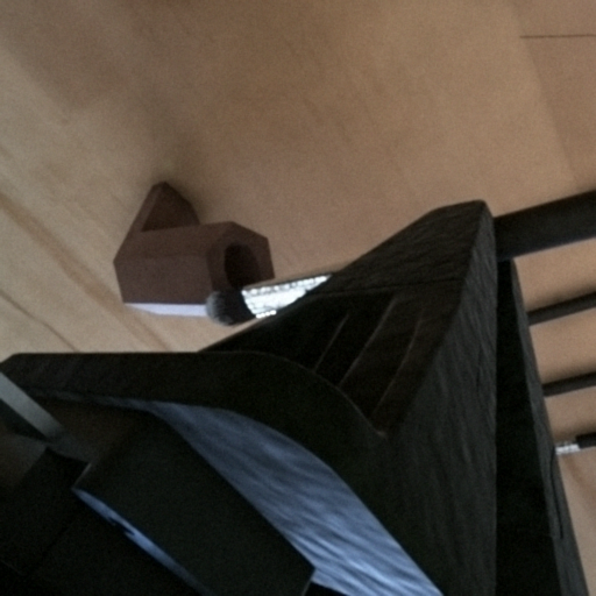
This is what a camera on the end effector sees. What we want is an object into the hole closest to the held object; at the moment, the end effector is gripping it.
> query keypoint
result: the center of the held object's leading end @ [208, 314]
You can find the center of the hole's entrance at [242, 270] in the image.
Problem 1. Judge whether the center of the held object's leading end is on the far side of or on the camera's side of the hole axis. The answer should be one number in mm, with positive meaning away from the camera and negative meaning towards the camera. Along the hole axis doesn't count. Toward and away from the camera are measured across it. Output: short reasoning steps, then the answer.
Leading end at [208, 314], hole at [242, 270]
Gap along the axis ≈ 3.8 mm
Pushed straight in, it lands at [199, 314]
Its miss has a component of 43.7 px towards the camera
Scale that way ≈ 2.96 px/mm
Offset = 43.7 / 2.96 = 14.8 mm
Final answer: -14.8
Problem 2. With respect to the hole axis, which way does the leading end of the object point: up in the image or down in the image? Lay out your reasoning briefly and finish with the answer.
Leading end at [208, 314]
50 mm back along its center line: [382, 268]
If it were straight, that would be at [374, 321]
The difference has a component of 52.2 px up in the image
At about 5.14 px/mm, that's 52.2 / 5.14 = 10.2 mm
Its rear end leans asin(10.2 / 50) = 12° that way, so its leading end points down in the image
Final answer: down
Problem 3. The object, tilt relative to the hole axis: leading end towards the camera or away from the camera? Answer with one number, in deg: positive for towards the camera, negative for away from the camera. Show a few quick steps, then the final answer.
If it were straight, the object would be seen about 39° from end-on
It's seen about 45° from end-on
Its rear end leans 45 - 39 = 6° away from the camera, so its leading end points towards the camera
Final answer: 6
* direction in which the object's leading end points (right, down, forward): [-0.78, 0.20, 0.60]
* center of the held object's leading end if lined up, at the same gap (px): [252, 269]
